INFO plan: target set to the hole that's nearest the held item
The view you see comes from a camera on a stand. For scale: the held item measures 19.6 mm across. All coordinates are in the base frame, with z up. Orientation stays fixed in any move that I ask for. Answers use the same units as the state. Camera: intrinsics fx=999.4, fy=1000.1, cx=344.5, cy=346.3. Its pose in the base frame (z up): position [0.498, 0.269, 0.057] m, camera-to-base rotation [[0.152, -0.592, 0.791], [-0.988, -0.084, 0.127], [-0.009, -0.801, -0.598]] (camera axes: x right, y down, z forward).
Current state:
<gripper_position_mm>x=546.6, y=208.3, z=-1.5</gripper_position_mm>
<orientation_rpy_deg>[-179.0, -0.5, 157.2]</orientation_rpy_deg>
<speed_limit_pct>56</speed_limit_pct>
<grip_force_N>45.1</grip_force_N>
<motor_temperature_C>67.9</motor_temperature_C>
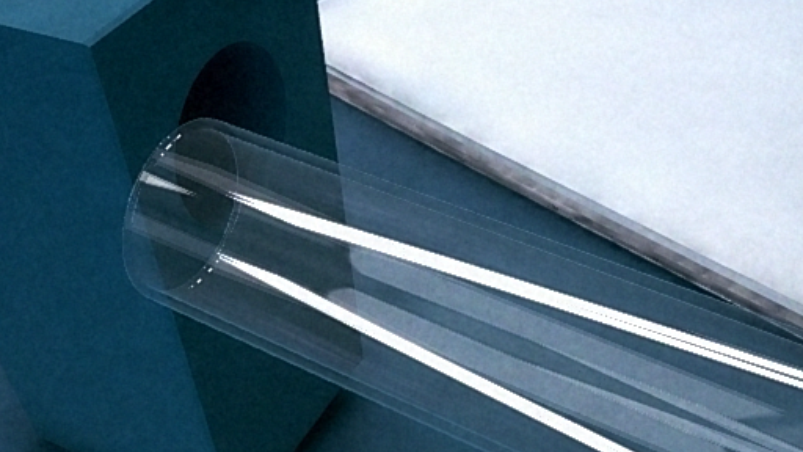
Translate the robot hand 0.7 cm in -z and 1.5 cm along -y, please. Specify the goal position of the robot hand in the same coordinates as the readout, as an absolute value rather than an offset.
x=546.6, y=193.3, z=-8.5
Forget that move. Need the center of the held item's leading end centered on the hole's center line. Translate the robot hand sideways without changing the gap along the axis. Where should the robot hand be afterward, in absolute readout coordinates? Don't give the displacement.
x=556.2, y=204.4, z=2.3
